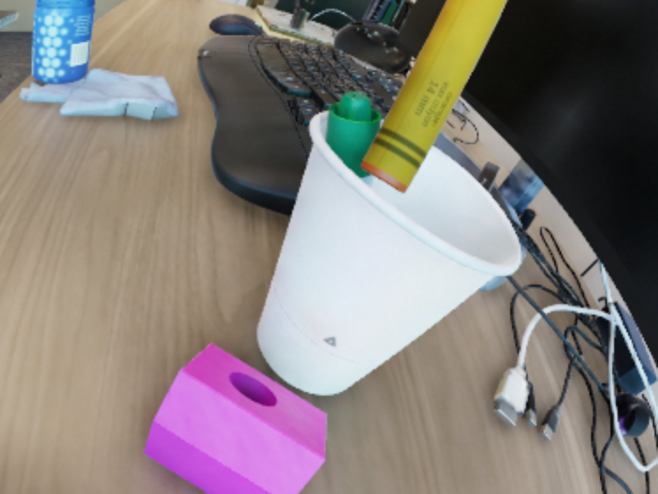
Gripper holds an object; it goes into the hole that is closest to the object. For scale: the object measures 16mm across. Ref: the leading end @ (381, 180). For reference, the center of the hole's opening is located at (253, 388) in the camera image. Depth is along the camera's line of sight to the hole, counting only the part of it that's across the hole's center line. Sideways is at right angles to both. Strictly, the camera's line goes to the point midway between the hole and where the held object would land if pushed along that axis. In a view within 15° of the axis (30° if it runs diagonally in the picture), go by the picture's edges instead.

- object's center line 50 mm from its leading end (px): (452, 49)
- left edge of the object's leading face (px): (359, 167)
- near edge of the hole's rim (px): (247, 398)
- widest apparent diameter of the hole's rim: 56 px
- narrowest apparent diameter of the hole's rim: 20 px
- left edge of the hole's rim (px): (229, 373)
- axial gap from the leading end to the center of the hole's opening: 80.5 mm
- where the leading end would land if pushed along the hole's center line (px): (254, 393)
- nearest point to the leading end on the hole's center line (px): (378, 180)
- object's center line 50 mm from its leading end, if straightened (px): (447, 59)

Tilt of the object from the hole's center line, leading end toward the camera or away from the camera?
away

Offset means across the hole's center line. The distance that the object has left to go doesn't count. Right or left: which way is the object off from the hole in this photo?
It's off to the right.

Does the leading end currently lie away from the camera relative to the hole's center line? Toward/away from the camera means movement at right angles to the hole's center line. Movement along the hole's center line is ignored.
no
